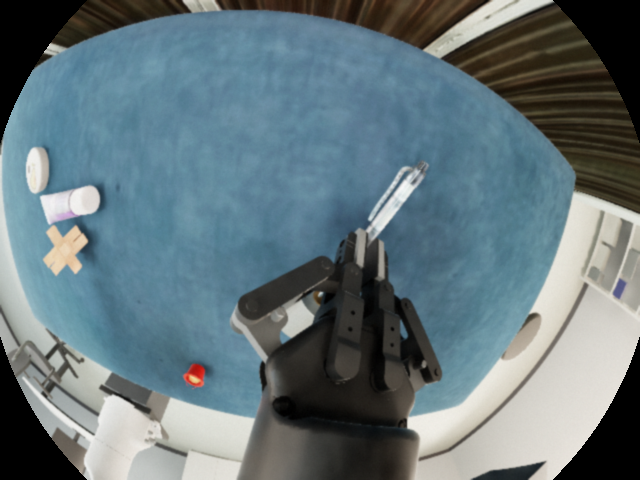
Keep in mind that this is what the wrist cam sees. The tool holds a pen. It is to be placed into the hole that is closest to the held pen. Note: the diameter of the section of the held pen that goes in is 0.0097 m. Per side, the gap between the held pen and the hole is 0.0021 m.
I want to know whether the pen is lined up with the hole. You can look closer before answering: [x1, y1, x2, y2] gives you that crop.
[270, 220, 370, 320]
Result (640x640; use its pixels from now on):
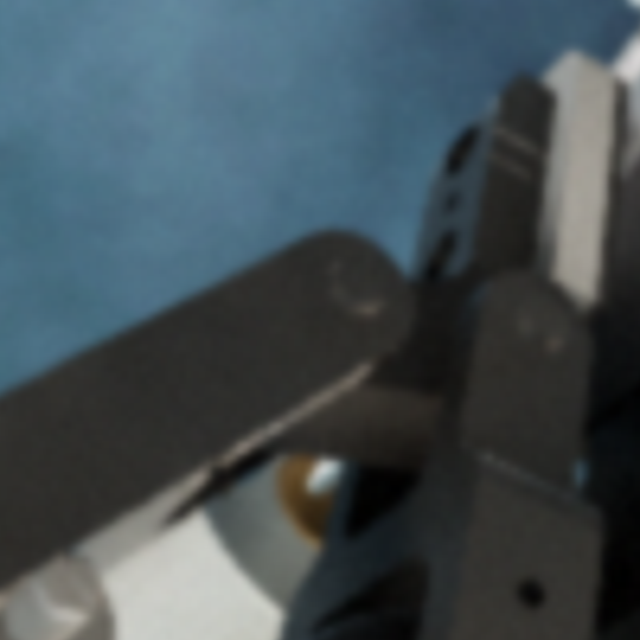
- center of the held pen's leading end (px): [317, 486]
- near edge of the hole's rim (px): [299, 524]
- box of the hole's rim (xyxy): [284, 462, 362, 547]
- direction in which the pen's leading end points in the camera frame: [-0.49, 0.72, 0.49]
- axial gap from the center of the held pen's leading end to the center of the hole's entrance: 1 mm
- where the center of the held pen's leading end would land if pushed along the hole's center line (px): [311, 491]
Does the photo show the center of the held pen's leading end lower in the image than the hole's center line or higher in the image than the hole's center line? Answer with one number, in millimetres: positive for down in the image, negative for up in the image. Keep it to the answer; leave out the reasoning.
-3
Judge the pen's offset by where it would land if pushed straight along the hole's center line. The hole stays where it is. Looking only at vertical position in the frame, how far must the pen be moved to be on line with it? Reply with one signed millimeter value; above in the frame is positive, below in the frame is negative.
-3 mm
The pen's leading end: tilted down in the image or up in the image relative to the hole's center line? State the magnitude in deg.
Unclear from this view: probably between 3.0° up and 26.0° down. I'd look again from closer, or from another side.
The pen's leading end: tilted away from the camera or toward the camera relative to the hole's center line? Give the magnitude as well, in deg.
Can't tell exactly from this view: somewhere between 16.0° toward and 12.0° away. A closer look or another angle would help.
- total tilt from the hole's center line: 7.9°
